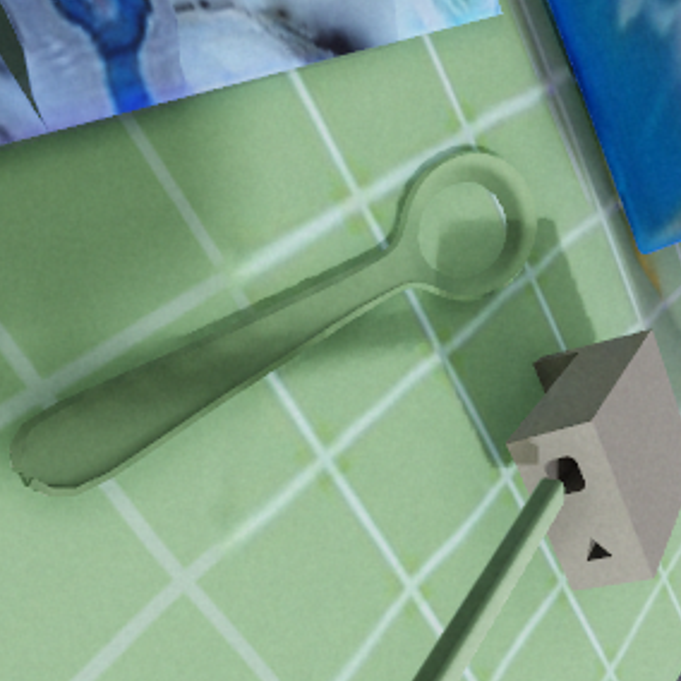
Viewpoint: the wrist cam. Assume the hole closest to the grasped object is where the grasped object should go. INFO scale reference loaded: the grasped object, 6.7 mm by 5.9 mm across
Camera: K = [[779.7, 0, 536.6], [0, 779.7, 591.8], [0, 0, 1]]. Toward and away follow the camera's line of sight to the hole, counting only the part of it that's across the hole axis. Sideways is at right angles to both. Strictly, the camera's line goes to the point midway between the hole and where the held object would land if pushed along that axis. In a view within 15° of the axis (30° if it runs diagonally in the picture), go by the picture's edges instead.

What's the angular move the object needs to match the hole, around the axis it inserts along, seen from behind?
23 degrees counterclockwise
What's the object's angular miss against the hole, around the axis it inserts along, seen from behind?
23 degrees clockwise
